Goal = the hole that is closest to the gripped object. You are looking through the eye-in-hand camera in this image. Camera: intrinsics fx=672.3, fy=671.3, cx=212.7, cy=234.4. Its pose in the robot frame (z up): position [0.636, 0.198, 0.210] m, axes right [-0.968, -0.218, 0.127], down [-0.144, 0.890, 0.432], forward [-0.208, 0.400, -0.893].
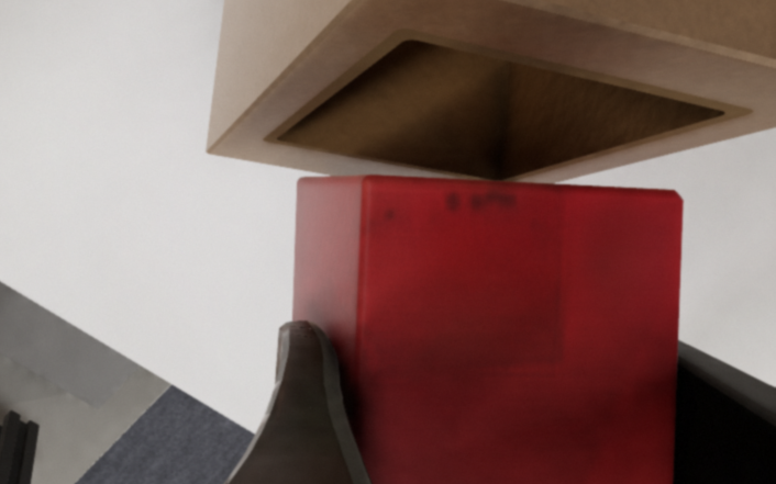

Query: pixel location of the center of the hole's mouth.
(465, 128)
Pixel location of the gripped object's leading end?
(459, 179)
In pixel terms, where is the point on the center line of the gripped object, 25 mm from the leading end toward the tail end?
(452, 317)
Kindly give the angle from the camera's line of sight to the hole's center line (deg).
72
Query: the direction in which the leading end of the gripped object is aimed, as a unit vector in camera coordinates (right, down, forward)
[0.02, -1.00, -0.08]
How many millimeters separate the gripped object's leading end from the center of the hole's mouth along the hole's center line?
8.6 mm
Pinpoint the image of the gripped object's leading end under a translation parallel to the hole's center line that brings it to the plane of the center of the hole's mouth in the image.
(462, 132)
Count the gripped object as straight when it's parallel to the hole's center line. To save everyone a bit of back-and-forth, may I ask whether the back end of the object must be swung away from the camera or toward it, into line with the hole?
Toward
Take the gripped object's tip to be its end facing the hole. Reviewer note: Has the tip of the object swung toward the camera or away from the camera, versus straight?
The tip has swung 13° toward the camera.
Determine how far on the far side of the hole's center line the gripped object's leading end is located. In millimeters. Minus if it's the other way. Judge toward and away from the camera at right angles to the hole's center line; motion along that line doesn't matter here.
+2.4
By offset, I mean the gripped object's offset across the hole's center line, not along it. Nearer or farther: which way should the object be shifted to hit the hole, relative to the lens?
Nearer
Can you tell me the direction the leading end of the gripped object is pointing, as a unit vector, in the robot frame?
[0.14, -0.92, -0.36]
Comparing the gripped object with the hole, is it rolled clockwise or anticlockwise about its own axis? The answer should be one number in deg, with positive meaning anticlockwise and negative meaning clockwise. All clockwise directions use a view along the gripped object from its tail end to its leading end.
+9
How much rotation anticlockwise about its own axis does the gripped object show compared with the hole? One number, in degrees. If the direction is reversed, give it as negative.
+9
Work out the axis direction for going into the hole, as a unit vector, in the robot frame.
[0.00, -0.85, -0.53]
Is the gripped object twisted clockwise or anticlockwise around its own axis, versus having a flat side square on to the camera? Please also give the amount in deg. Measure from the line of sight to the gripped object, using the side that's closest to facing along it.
24° clockwise
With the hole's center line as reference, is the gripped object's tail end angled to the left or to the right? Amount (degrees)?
1° right
